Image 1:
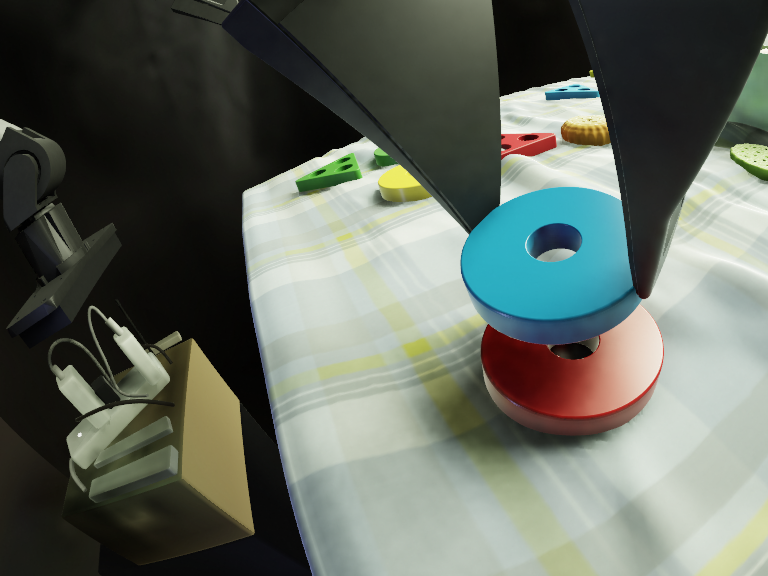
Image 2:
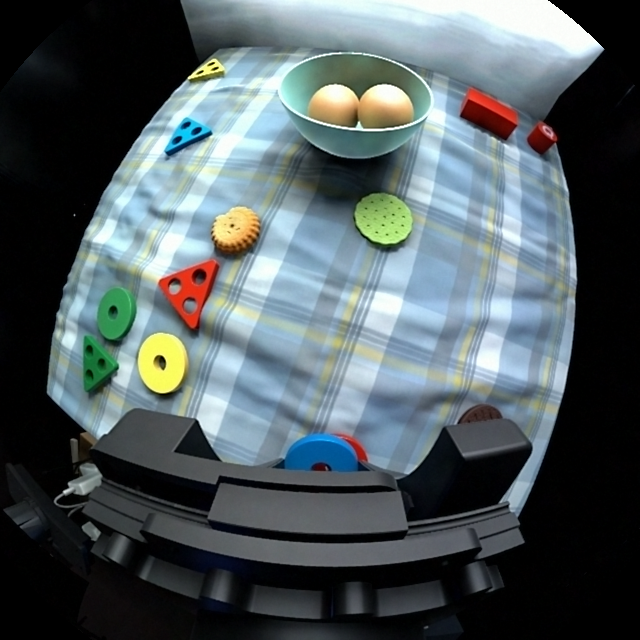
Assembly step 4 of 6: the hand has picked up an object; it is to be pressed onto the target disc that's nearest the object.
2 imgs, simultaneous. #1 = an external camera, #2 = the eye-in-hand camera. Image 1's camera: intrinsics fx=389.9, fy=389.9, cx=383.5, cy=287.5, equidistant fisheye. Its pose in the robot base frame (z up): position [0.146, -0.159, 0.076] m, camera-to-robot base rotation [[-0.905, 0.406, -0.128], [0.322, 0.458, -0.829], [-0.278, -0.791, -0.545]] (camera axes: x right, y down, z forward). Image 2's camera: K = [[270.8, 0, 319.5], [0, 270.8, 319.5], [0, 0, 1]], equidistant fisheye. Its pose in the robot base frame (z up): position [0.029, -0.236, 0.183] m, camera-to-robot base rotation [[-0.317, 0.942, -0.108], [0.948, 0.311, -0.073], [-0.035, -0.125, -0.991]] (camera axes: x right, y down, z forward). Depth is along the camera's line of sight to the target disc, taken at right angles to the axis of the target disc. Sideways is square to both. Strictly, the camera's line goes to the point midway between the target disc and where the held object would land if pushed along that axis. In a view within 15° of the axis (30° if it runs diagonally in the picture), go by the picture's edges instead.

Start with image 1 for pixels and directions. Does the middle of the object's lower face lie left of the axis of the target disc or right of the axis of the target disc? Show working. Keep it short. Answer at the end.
Leading end at [558, 267], target disc at [573, 338]
Gap along the axis ≈ 12.5 mm
Pushed straight on, it lands at [558, 307]
Its miss has a component of 15.0 px left
Scale that way ≈ 3.95 px/mm
Offset = 15.0 / 3.95 = 3.8 mm
=> left
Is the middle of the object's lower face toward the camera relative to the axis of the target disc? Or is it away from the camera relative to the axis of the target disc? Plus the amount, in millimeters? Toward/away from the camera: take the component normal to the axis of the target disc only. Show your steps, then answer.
Image 1: leading end at [558, 267], target disc at [573, 338]
Image 2: leading end at [321, 464], target disc at [335, 467]
Let g be the gap along the axis, d the offset away from image 1's camera, and s the offset to the right in image 1
s ≈ -3.8 mm
In image 1 it looks 16.7 mm out along the axis: 0.71 g + 0.71 d + 0.02 s = 16.7
In image 2 it looks -2.4 mm out along the axis: 0.41 g - 0.81 d - 0.42 s = -2.4
Solving: g = 12.4 mm, d = 11.2 mm
=> 11.2 mm away
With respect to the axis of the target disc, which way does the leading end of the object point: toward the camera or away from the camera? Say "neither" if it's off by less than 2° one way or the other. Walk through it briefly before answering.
If it were straight, the object would be seen about 55° from end-on
It's seen about 46° from end-on
Its rear end leans 55 - 46 = 9° toward the camera, so its leading end points away from the camera
=> away
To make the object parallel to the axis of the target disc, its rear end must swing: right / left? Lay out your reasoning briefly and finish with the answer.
Leading end at [558, 267]
10 mm back along its center line: [552, 235]
If it were straight, that would be at [556, 230]
The difference has a component of 3.8 px left
At about 4.37 px/mm, that's 3.8 / 4.37 = 0.9 mm
Its rear end leans asin(0.9 / 10) = 5° that way, so its leading end points right
=> right
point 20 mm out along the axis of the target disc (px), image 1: [574, 268]
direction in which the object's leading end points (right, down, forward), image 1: [0.41, 0.67, 0.61]
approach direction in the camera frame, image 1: [0.28, 0.79, 0.54]
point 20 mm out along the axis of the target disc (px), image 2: [335, 479]
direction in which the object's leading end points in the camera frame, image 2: [0.03, -0.06, 1.00]
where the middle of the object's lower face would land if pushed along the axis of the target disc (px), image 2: [321, 456]
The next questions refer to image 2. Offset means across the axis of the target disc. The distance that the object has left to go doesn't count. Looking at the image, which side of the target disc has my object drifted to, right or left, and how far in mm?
Left, 9.0 mm
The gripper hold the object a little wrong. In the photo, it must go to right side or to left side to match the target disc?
Right side
